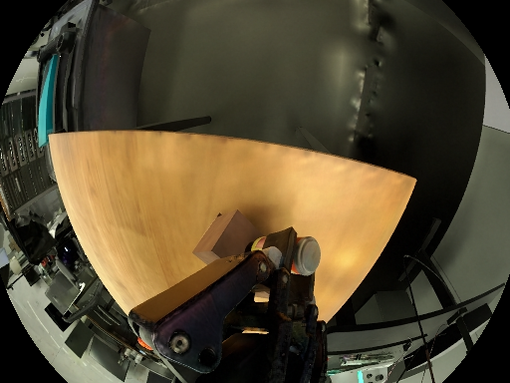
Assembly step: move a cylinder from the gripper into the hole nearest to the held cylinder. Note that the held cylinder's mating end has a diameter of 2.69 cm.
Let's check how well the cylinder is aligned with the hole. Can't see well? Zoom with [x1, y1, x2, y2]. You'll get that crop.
[230, 210, 330, 310]
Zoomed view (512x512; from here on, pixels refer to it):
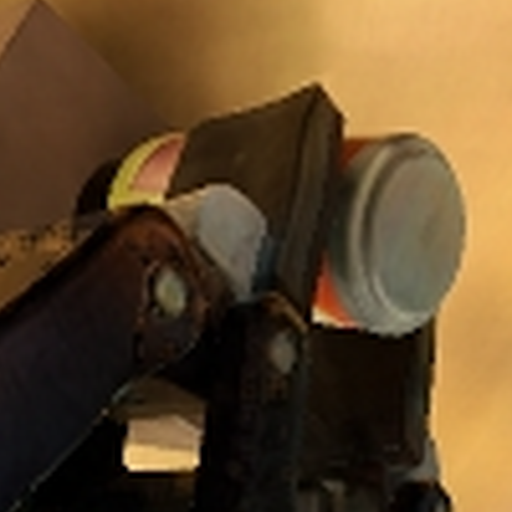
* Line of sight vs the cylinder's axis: 41.3 degrees
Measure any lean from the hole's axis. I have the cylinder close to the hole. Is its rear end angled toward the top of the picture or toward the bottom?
Bottom
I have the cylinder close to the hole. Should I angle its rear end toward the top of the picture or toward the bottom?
Top
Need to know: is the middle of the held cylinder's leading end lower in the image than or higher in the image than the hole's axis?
Higher
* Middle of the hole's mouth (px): (139,237)
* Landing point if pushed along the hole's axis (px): (155,215)
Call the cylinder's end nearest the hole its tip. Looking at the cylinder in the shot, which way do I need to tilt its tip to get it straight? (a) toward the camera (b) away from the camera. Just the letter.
a
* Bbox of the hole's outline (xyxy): [71, 154, 199, 321]
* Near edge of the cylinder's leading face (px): (103,218)
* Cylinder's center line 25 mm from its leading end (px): (278,225)
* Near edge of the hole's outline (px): (72,243)
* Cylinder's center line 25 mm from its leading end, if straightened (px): (283,200)
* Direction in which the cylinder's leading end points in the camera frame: [-0.62, 0.17, 0.76]
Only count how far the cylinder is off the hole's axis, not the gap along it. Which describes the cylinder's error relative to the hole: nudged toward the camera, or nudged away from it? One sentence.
It's nudged away from the camera.
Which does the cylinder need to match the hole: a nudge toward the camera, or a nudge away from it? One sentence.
It needs a nudge toward the camera.
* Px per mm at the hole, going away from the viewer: 4.4
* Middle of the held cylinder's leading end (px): (167,214)
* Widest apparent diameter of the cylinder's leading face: 157 px
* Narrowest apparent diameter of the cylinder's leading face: 120 px
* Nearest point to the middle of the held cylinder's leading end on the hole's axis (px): (150,236)
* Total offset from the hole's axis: 5.5 mm
